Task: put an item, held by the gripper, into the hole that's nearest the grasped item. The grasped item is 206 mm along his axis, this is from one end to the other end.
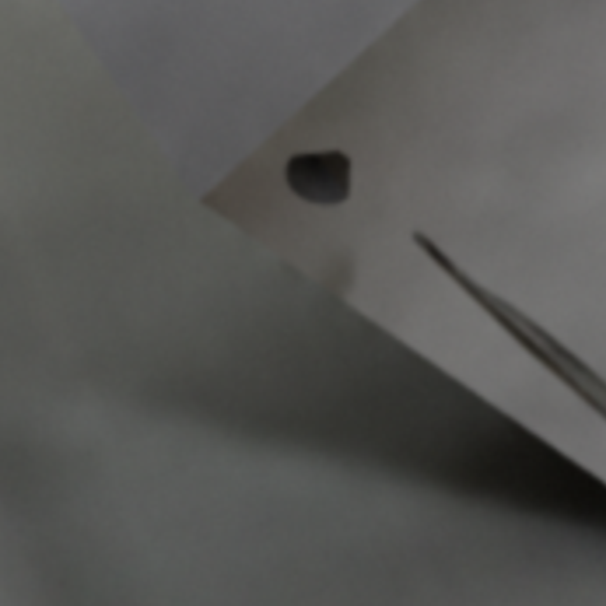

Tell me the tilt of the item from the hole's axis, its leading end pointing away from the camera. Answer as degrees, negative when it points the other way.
15

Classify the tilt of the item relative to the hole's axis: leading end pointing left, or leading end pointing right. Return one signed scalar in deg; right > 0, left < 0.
-8
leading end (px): (421, 241)
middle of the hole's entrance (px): (322, 175)
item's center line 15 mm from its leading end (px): (531, 337)
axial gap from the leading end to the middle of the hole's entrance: 8.7 mm
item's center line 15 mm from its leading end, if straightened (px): (527, 386)
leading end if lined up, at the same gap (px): (380, 257)
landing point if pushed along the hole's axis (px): (362, 160)
